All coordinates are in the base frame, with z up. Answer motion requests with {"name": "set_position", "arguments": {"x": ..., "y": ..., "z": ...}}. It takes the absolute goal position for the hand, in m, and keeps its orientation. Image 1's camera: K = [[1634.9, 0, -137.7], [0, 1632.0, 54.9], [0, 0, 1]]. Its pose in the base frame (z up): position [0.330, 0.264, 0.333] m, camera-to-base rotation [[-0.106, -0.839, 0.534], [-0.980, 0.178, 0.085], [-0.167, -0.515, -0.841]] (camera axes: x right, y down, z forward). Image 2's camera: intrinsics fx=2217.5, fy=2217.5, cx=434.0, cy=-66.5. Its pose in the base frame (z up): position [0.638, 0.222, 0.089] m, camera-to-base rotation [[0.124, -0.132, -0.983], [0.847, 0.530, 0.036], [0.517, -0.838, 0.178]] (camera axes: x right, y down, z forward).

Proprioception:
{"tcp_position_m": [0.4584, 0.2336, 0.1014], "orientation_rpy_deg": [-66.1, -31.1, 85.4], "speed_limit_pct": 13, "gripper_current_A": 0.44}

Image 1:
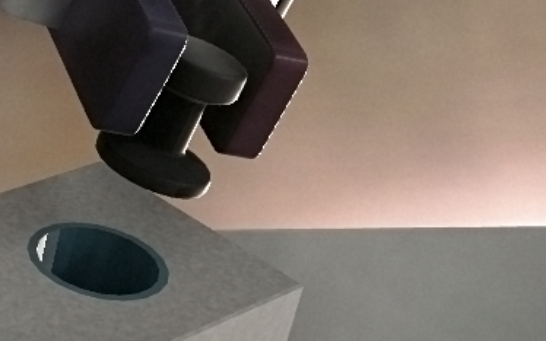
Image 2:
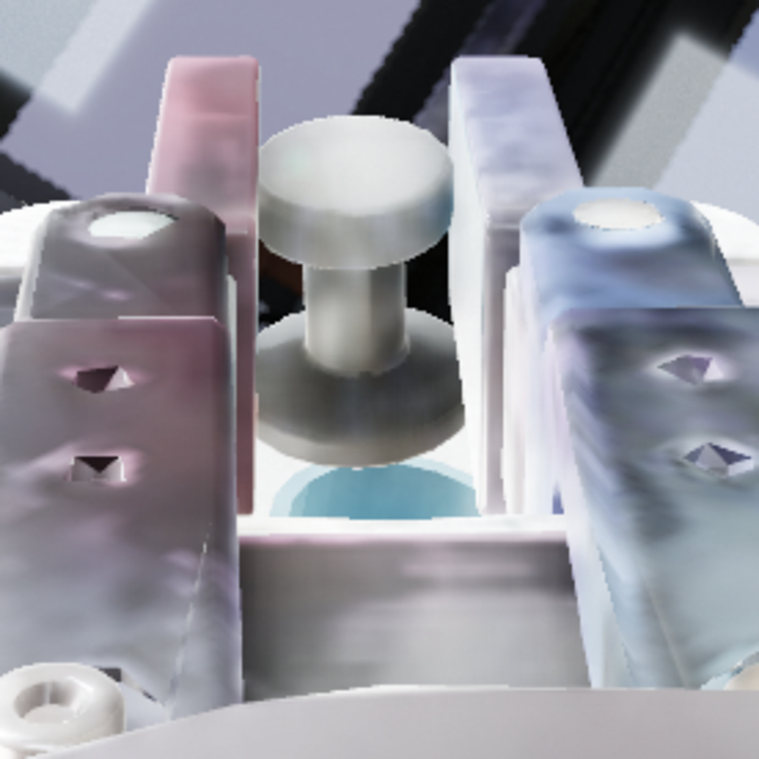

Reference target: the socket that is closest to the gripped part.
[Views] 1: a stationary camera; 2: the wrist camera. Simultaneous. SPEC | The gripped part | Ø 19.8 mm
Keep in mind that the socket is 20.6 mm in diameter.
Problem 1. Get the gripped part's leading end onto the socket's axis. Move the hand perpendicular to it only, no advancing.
{"name": "set_position", "arguments": {"x": 0.4554, "y": 0.2394, "z": 0.1058}}
